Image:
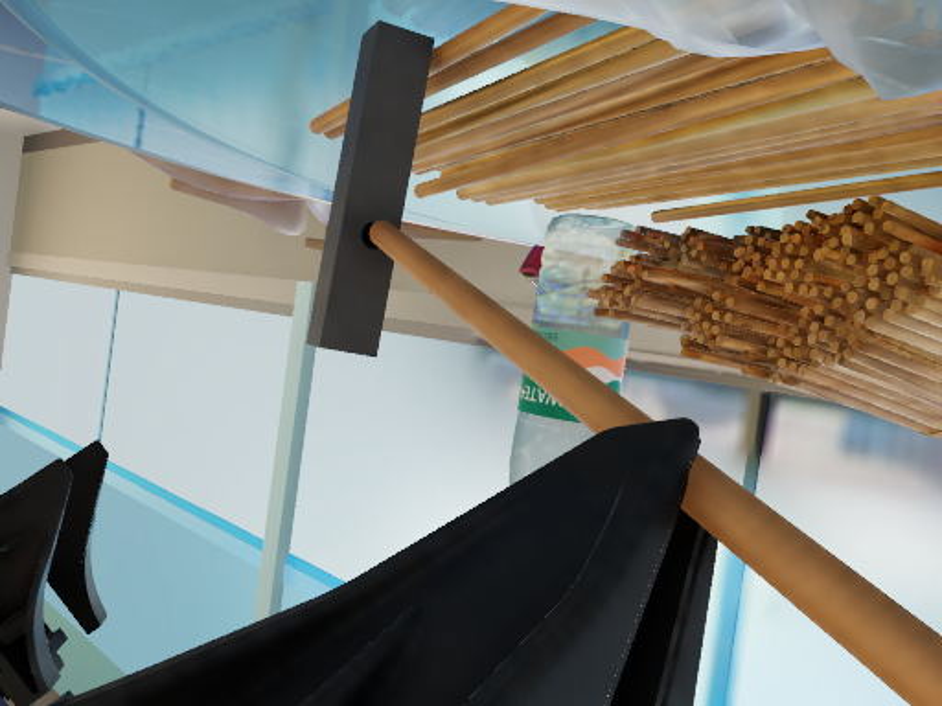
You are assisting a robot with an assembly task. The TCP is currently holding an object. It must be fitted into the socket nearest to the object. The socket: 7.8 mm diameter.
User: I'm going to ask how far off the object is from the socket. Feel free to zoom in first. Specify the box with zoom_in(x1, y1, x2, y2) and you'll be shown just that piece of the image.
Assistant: zoom_in(260, 140, 450, 330)
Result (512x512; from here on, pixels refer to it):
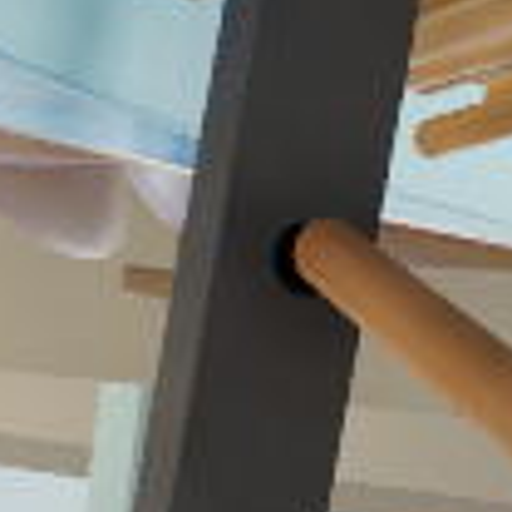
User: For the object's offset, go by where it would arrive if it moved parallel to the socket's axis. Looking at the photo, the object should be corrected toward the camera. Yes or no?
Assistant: Yes
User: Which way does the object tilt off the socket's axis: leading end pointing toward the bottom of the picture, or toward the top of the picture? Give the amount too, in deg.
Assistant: 12° up
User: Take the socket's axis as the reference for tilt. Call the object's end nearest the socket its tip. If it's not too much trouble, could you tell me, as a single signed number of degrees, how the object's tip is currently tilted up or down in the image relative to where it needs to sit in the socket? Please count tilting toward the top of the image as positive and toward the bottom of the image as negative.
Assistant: +12°
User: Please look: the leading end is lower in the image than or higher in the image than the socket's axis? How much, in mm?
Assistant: 0 mm
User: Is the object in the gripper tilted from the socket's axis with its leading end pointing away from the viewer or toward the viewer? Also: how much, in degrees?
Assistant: 6° away
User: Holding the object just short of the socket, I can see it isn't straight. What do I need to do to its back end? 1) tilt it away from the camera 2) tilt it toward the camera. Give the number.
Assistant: 1
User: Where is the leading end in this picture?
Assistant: (327,251)
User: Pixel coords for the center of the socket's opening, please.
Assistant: (309,258)
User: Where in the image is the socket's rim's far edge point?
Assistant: (344,252)
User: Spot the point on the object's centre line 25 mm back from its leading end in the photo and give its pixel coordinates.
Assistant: (383,297)
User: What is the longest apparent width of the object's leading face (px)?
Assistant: 70
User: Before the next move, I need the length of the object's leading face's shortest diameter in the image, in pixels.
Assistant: 66
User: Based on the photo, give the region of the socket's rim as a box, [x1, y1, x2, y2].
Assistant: [273, 221, 344, 295]
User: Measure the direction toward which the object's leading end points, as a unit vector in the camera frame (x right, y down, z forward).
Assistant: [-0.31, -0.30, 0.90]
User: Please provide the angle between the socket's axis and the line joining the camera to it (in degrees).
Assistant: 16
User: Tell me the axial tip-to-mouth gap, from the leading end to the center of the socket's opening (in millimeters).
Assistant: 4
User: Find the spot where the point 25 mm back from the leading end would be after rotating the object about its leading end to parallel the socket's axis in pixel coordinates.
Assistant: (402,238)
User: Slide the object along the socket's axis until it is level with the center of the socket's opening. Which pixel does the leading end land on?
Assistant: (315,253)
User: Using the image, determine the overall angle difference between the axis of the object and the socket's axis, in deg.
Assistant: 13
